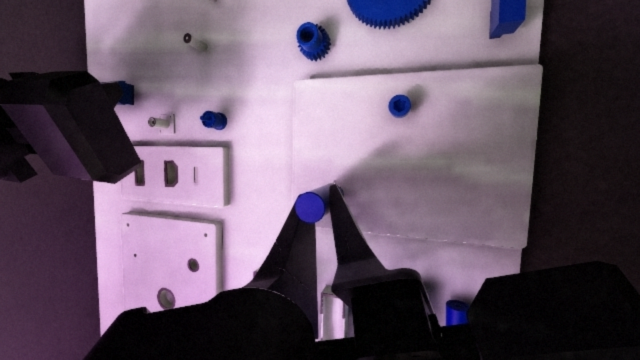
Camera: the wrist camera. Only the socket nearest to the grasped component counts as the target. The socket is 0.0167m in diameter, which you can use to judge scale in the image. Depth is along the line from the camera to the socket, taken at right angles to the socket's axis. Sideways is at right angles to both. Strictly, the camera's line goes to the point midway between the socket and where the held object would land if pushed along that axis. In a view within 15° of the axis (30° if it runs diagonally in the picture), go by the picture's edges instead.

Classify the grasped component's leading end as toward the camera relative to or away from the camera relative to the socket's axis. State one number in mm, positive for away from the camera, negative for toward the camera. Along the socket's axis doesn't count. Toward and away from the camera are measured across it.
-2
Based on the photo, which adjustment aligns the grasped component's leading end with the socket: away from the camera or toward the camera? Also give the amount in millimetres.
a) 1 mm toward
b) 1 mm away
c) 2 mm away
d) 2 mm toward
c
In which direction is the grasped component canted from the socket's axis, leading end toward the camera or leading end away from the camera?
away
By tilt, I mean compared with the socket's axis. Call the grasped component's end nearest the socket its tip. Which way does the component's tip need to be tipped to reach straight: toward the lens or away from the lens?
Toward the lens, by 2.0°.
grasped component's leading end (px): (331, 195)
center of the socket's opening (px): (332, 195)
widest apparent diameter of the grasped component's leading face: 24 px
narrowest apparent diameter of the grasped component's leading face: 23 px
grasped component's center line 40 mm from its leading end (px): (314, 204)
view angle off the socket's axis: 17.0°
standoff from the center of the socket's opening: 8 mm
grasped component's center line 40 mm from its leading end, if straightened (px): (312, 204)
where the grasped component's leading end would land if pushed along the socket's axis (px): (335, 193)
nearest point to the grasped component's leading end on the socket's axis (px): (328, 196)
